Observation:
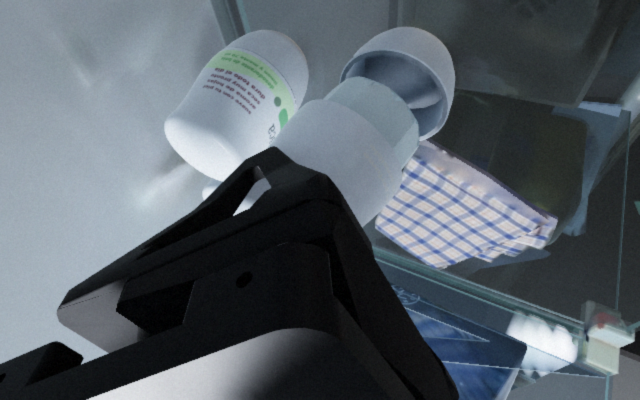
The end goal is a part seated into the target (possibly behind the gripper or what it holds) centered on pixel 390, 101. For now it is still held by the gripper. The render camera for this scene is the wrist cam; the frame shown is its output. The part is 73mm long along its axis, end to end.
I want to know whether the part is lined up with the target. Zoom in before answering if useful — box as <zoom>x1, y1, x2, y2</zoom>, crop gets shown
<zoom>290, 10, 480, 200</zoom>
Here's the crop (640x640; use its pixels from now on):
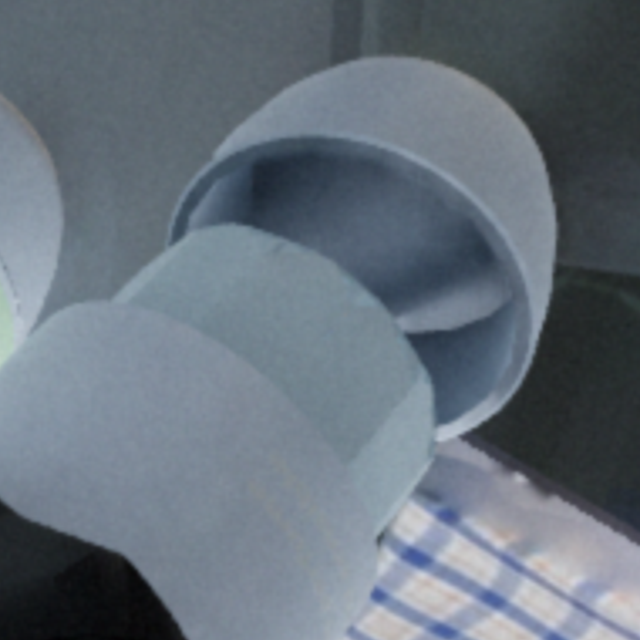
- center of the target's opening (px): [339, 306]
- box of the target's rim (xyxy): [182, 150, 515, 435]
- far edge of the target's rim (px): [282, 409]
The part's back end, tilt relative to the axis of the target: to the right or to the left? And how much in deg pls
left, 11°
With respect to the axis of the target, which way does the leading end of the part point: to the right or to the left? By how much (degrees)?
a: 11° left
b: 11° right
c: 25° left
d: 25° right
b
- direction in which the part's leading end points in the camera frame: [0.62, -0.71, 0.34]
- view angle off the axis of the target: 44°
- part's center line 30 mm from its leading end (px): [155, 521]
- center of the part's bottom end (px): [288, 370]
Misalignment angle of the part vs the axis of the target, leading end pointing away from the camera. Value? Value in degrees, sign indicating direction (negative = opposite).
-7
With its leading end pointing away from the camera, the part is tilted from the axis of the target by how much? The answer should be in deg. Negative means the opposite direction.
-7
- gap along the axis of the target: 13.0 mm
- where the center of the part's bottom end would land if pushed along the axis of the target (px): [323, 309]
